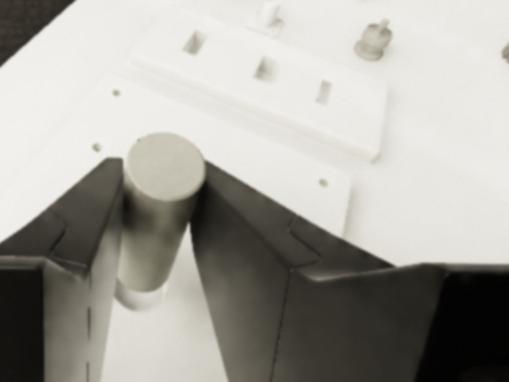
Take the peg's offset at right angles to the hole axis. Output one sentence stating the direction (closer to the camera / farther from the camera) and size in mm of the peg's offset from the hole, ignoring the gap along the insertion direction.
The peg is 2.1 mm closer to the camera.
